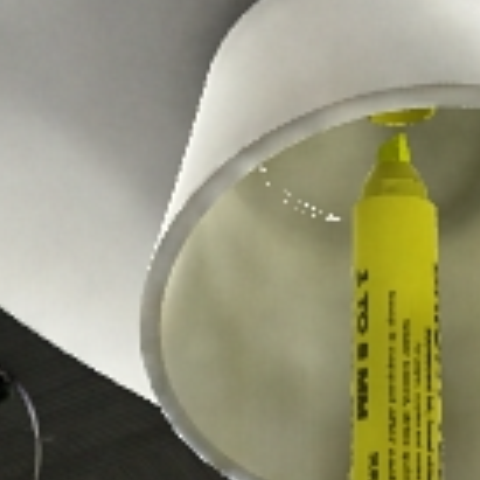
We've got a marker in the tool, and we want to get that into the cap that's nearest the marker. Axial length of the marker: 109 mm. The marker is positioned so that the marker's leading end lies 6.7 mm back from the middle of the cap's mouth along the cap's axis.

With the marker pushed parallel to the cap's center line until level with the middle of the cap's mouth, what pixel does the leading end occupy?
(393, 105)
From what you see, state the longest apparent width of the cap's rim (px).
73
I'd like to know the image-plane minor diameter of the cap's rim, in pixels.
29
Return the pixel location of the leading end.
(394, 134)
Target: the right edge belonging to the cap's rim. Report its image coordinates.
(432, 109)
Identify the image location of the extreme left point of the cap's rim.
(358, 109)
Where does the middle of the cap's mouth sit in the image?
(395, 109)
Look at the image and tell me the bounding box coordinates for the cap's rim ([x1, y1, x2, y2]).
[358, 94, 432, 123]
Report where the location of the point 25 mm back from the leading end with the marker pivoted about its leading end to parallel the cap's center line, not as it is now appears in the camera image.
(396, 253)
